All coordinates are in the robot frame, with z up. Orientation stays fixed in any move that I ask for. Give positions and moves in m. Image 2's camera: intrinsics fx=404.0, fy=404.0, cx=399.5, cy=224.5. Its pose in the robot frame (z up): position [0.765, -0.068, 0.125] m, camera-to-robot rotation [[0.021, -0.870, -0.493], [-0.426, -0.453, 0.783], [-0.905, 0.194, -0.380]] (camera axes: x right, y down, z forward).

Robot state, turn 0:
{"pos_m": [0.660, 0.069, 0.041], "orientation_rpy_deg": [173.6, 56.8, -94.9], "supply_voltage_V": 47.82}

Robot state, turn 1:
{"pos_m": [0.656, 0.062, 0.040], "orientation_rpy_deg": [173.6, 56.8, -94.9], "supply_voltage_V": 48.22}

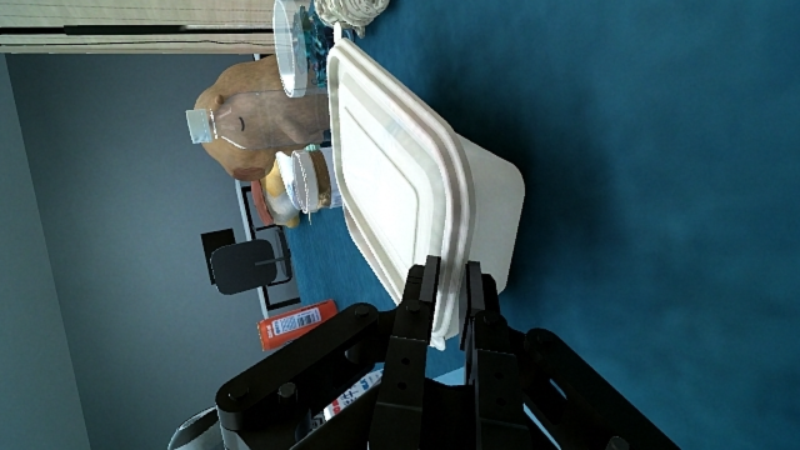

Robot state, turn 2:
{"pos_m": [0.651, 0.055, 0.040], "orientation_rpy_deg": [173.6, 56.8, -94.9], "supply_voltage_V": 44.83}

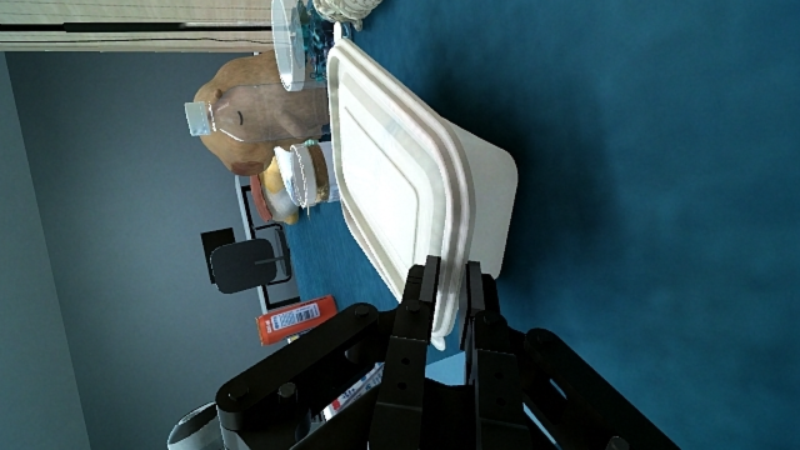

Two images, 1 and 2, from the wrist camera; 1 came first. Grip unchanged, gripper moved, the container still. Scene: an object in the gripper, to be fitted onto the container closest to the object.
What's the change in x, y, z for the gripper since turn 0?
[-0.009, -0.014, -0.001]

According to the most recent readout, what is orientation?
[173.6, 56.8, -94.9]
